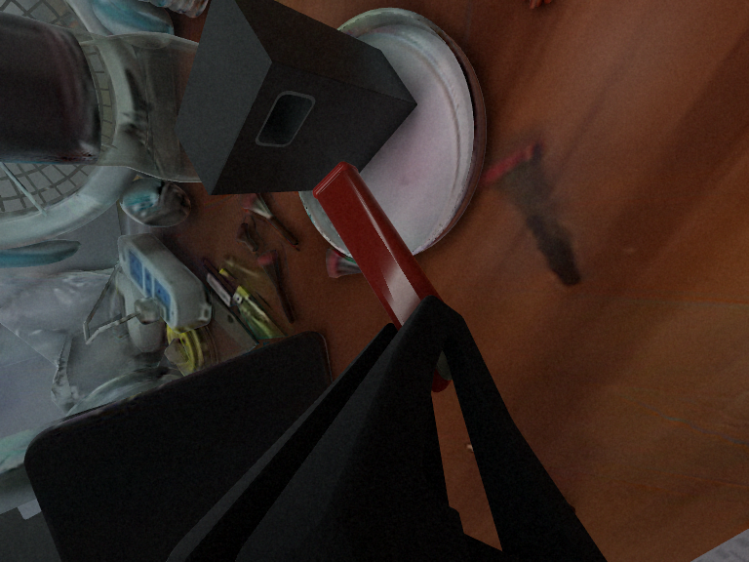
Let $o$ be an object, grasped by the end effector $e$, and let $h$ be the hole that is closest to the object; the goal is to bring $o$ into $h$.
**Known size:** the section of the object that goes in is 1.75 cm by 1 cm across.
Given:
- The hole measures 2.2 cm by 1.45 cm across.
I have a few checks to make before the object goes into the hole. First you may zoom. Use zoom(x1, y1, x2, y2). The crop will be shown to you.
zoom(140, 10, 500, 370)
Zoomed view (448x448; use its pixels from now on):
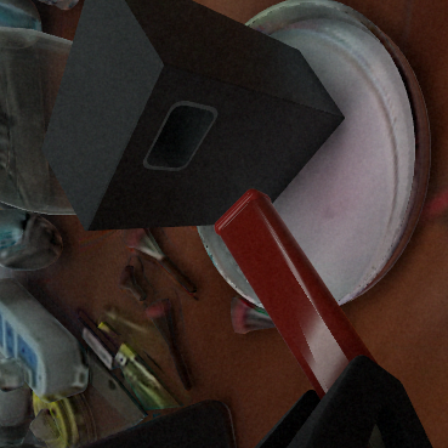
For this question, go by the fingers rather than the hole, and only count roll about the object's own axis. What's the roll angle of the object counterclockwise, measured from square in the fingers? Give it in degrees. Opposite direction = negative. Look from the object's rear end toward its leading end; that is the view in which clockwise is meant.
-15
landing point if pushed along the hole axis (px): (196, 139)
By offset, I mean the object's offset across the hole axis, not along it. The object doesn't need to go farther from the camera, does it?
No, it doesn't.
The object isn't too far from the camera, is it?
Yes, it is.
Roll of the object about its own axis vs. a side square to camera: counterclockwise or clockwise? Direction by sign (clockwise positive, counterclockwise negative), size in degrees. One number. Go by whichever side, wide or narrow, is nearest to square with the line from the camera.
-21
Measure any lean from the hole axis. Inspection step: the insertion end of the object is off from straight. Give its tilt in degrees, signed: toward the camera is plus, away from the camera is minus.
-3°
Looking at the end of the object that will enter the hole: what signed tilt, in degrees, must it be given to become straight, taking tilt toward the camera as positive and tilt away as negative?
3°
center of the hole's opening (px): (180, 139)
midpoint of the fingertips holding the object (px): (351, 386)
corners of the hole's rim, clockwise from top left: (175, 103), (217, 112), (183, 168), (143, 165)
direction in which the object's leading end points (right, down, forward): [-0.52, -0.83, 0.20]
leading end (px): (238, 208)
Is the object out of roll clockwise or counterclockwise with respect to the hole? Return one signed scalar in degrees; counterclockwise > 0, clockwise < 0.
-16
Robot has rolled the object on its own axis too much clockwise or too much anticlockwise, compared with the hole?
clockwise
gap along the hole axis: 25.6 mm
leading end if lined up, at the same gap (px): (222, 210)
